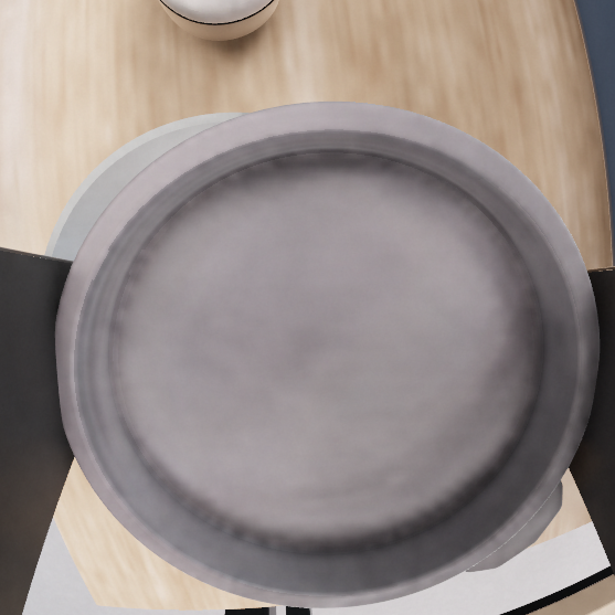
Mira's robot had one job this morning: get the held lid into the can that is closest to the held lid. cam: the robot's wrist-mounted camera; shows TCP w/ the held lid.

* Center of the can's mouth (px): [235, 333]
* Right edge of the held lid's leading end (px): [538, 364]
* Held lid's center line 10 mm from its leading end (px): [334, 410]
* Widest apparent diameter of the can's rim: 396 px
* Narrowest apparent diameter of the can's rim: 377 px
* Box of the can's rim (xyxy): [45, 122, 437, 502]
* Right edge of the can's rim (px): [440, 329]
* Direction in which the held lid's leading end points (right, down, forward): [-0.03, -0.01, 1.00]
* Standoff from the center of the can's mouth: 8.1 mm
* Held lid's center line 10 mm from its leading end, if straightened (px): [339, 410]
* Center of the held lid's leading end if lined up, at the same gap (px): [229, 351]
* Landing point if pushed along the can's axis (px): [324, 357]
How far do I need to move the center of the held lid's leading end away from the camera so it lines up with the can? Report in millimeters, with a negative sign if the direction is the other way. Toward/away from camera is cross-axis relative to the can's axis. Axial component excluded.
-3.7
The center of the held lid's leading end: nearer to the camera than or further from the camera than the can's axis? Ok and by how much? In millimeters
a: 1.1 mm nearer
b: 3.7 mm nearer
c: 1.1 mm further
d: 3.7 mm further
d
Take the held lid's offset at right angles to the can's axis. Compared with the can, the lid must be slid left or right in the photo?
Left
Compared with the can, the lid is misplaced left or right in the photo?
Right
